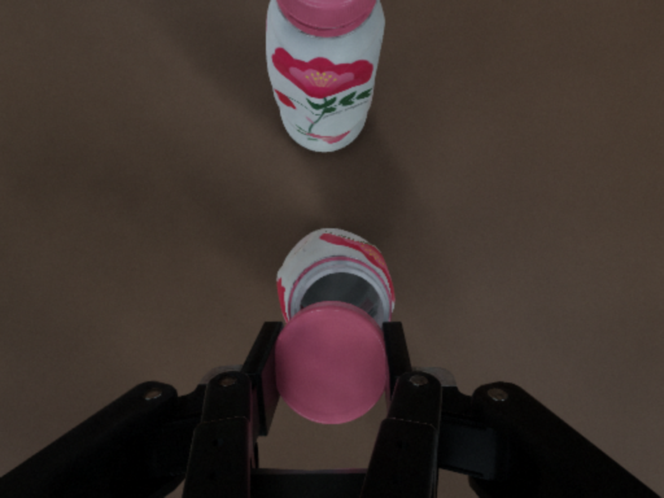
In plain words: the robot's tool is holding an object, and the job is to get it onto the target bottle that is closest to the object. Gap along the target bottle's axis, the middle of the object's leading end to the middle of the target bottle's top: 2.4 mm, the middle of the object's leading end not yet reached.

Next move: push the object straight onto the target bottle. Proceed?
No. Swing the object's back end 5° right, pivoting on its leading end. Move the object 3.4 mm right and 14.7 mm up in the image. Then push it straight on.
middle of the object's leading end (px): x=332, y=356
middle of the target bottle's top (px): x=341, y=314
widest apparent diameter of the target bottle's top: 96 px
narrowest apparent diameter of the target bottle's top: 94 px
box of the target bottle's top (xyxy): [293, 266, 389, 362]
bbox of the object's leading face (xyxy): [276, 300, 388, 412]
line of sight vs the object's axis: 15°
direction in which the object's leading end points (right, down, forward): [0.06, -0.01, 1.00]
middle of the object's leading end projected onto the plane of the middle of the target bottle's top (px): x=331, y=355
